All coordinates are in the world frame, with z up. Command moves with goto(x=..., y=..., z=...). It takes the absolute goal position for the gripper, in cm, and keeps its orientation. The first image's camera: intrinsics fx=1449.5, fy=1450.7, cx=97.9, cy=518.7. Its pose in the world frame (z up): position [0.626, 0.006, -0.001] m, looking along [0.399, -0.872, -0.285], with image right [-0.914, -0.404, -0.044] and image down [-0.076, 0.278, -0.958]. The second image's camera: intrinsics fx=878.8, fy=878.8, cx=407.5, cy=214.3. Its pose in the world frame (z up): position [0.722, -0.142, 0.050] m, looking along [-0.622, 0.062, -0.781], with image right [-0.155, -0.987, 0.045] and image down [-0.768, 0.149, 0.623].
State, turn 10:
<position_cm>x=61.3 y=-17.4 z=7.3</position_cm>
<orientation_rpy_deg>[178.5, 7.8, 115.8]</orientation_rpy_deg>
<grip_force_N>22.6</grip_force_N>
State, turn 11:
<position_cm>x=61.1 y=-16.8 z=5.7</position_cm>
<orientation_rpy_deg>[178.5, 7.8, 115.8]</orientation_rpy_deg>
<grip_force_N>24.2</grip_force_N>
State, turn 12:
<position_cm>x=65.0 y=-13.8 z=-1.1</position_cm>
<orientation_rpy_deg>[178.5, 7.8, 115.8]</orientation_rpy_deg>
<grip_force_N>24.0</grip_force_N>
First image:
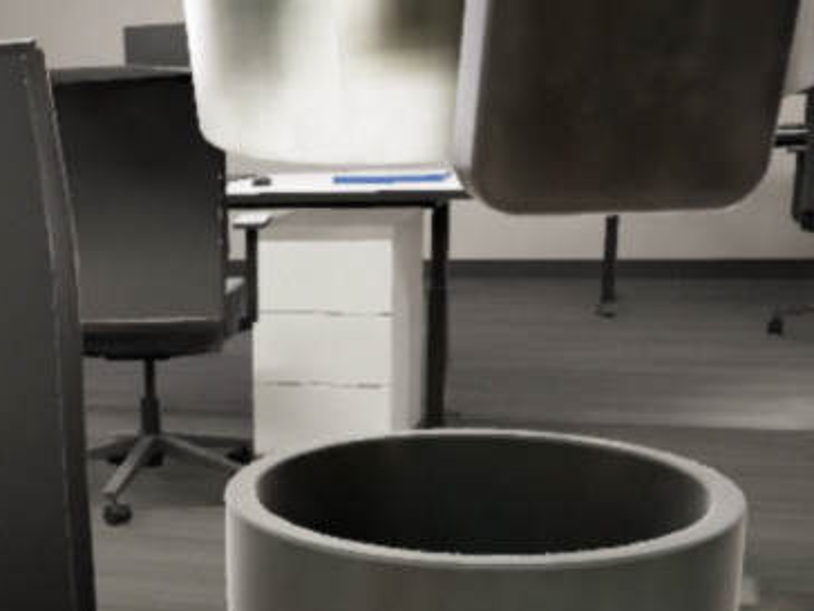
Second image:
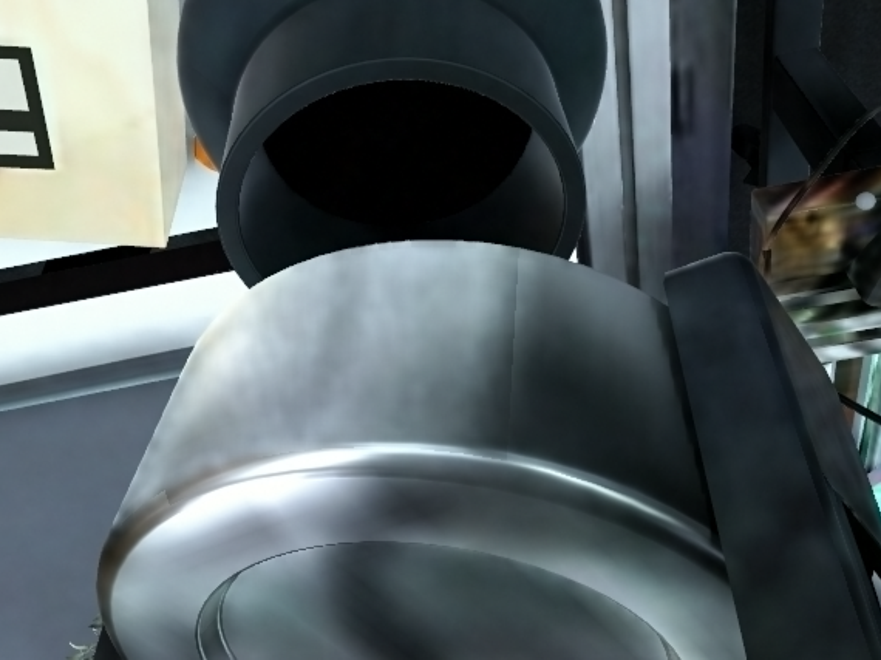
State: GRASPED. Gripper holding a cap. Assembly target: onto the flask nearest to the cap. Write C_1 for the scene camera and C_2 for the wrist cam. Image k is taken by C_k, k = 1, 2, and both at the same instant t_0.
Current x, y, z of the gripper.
x=65.0 y=-13.8 z=-1.1
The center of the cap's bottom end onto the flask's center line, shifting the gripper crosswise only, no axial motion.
goto(x=65.1, y=-13.4, z=-1.1)
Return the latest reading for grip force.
24.0 N
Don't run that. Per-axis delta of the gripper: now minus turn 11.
x=3.9 y=3.0 z=-6.8
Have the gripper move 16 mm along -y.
goto(x=65.0, y=-15.4, z=-1.1)
